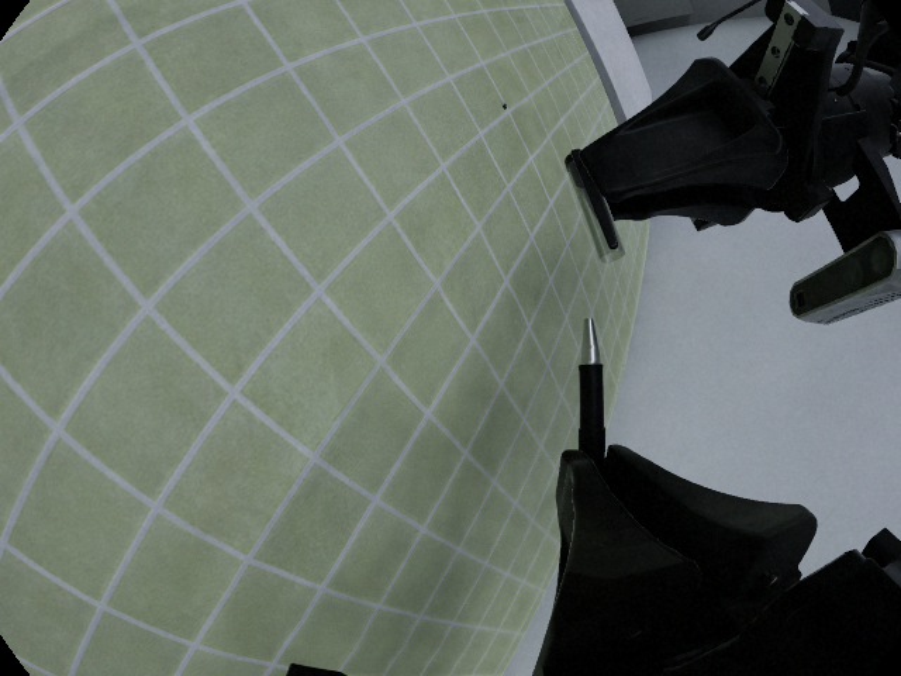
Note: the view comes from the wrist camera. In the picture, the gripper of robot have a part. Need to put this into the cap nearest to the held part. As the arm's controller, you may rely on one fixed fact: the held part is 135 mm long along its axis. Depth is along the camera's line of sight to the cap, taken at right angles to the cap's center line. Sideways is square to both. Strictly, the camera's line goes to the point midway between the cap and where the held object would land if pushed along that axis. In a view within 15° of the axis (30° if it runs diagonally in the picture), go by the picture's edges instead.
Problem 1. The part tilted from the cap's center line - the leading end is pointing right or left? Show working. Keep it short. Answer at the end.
Leading end at [588, 318]
30 mm back along its center line: [591, 408]
If it were straight, that would be at [608, 406]
The difference has a component of 17.0 px left
At about 2.97 px/mm, that's 17.0 / 2.97 = 5.7 mm
Its rear end leans asin(5.7 / 30) = 11° that way, so its leading end points right
Final answer: Right

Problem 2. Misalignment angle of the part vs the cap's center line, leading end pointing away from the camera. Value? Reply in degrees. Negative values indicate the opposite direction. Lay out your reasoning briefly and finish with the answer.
If it were straight, the part would be seen about 79° from end-on
It's seen about 82° from end-on
Its rear end leans 82 - 79 = 3° away from the camera, so its leading end points toward the camera
Final answer: -3
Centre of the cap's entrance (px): [612, 257]
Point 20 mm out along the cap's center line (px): [629, 312]
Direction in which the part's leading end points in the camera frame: [-0.02, -0.99, 0.10]
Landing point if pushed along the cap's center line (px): [574, 269]
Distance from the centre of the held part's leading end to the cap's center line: 14.3 mm
